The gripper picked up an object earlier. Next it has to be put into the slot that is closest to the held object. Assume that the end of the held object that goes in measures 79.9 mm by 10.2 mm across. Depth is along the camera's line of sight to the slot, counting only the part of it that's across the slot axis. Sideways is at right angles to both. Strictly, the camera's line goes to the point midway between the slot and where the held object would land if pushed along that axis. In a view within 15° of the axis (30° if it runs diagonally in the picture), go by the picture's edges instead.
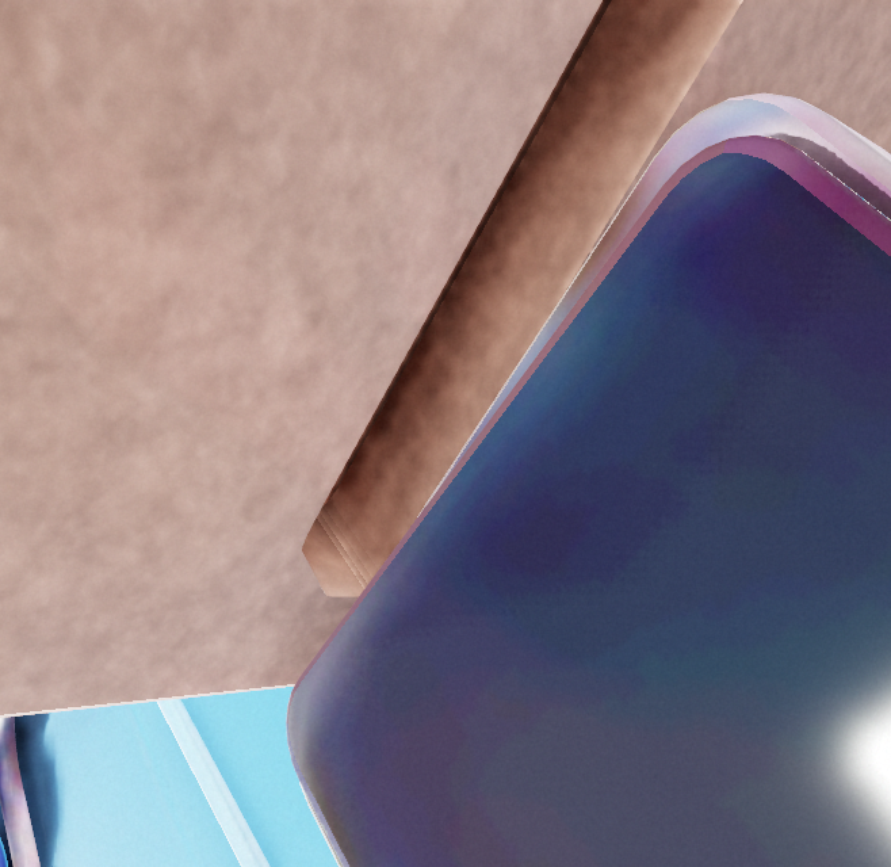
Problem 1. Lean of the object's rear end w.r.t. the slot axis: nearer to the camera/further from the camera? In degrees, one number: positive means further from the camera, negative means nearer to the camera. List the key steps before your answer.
Leading end at (462, 456)
30 mm back along its center line: (674, 740)
If it were straight, that would be at (683, 719)
The difference has a component of 12.4 px further from the camera
At about 4.61 px/mm, that's 12.4 / 4.61 = 2.7 mm
Its rear end leans asin(2.7 / 30) = 5° that way, so its leading end points nearer to the camera
Answer: 5
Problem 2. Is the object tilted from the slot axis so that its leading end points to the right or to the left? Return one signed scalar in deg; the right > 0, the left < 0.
3
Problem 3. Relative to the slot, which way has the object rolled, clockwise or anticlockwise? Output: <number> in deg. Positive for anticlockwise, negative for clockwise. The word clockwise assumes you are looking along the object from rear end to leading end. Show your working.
Across its leading end, its midline runs from (297, 697) to (696, 117)
Matched to the slot, that would run from (287, 698) to (704, 121)
So it's rolled about 2° anticlockwise
Answer: 2
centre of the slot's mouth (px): (515, 274)
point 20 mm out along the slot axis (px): (645, 395)
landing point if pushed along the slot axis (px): (393, 373)
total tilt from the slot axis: 6°
